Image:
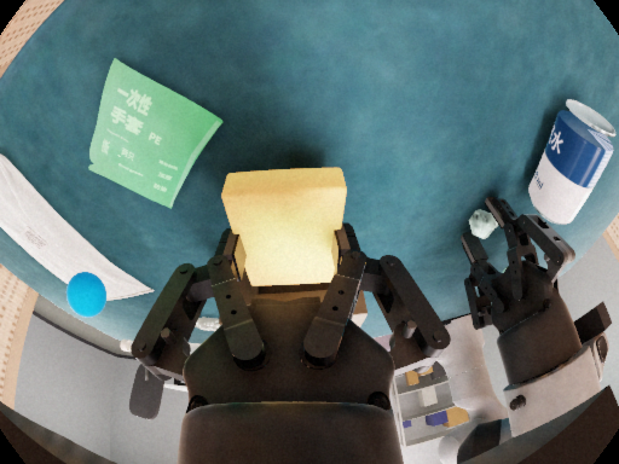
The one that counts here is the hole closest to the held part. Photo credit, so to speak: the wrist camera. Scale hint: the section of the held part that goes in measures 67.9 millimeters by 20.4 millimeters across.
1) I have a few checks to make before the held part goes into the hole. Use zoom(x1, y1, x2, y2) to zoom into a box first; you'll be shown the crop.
zoom(200, 150, 370, 320)
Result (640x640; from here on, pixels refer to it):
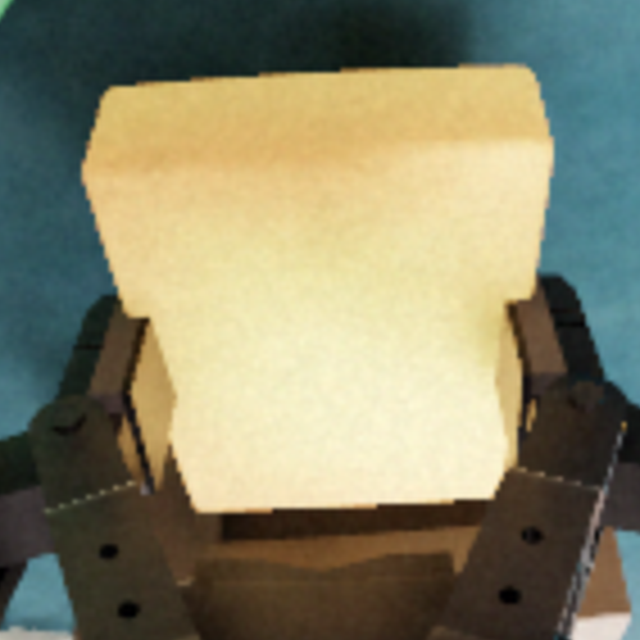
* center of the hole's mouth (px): [346, 488]
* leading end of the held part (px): [345, 468]
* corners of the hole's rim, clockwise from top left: [198, 453], [491, 433], [505, 523], [194, 544]
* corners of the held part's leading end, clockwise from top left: [200, 437], [491, 422], [500, 499], [195, 514]
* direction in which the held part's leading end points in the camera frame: [0.01, 0.64, 0.77]
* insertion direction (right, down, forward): [0.00, 0.64, 0.77]
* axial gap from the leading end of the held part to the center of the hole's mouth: 13.6 mm
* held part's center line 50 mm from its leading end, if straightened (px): [328, 330]
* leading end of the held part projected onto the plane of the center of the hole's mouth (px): [349, 497]
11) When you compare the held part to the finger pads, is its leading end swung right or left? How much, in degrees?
right, 1°
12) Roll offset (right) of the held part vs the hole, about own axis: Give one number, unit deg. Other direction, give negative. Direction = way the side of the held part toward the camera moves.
-1
